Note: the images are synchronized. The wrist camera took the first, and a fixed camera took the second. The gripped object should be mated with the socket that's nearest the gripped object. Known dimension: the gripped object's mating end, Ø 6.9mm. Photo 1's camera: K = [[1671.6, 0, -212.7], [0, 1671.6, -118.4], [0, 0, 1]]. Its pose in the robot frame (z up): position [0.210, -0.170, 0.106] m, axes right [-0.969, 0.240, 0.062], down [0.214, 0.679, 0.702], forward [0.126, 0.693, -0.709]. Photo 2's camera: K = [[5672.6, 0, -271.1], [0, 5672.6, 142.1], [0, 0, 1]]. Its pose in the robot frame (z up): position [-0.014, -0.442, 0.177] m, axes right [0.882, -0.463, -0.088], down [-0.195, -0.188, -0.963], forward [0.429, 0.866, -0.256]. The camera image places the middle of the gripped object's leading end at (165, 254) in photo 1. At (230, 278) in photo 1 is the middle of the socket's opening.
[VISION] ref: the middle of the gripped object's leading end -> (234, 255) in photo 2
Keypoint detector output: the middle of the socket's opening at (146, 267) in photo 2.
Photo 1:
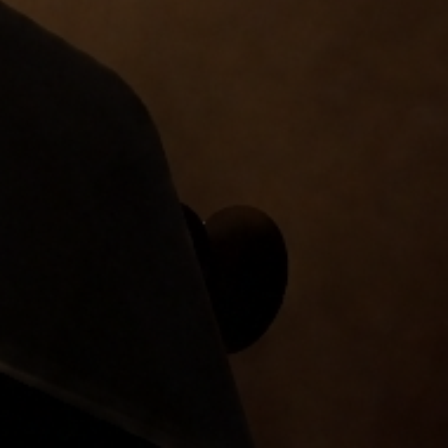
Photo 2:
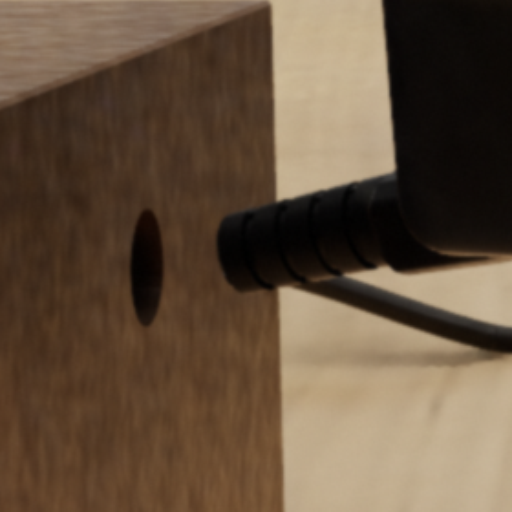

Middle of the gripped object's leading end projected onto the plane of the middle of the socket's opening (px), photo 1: (260, 287)
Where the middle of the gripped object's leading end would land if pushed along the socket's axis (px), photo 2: (138, 253)
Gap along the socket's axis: 0.008 m

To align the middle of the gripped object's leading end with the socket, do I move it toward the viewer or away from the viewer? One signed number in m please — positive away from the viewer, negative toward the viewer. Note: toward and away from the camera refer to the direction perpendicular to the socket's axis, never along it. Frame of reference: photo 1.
0.003
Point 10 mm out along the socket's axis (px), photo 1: (106, 235)

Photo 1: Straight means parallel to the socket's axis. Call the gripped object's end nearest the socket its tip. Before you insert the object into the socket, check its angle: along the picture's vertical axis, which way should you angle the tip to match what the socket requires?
Down

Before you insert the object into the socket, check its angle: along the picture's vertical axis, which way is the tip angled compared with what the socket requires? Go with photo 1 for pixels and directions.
Up

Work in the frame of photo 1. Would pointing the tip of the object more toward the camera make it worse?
No
